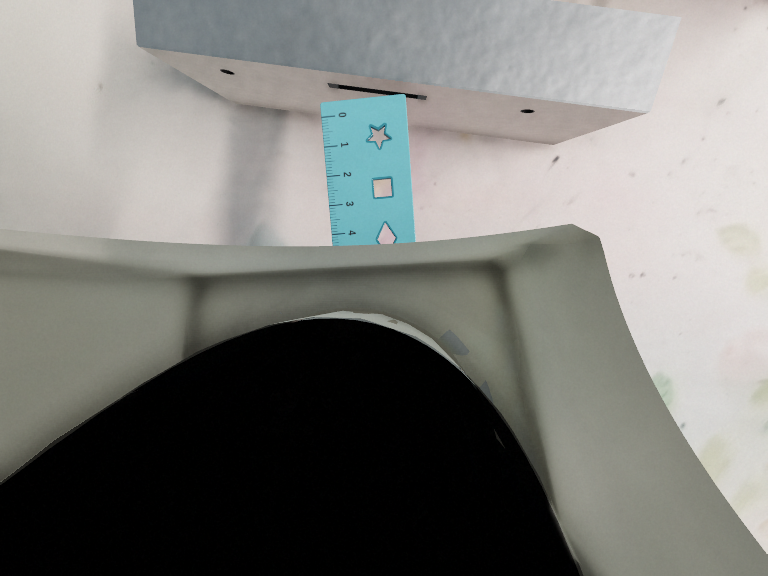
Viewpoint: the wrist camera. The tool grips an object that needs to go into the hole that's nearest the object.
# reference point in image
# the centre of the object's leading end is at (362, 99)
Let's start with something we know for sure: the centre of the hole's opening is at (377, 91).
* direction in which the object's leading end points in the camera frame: [-0.08, -1.00, -0.06]
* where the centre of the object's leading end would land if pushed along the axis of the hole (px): (365, 71)

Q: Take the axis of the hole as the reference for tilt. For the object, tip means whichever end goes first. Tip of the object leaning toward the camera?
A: No

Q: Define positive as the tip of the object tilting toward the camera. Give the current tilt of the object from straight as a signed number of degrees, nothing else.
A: -14

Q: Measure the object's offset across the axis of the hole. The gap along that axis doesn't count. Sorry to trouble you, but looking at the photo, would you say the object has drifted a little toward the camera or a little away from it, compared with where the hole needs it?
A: toward

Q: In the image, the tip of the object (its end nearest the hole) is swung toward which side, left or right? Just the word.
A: left

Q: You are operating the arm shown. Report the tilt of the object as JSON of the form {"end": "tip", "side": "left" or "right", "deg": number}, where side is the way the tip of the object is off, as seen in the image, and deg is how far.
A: {"end": "tip", "side": "left", "deg": 10}
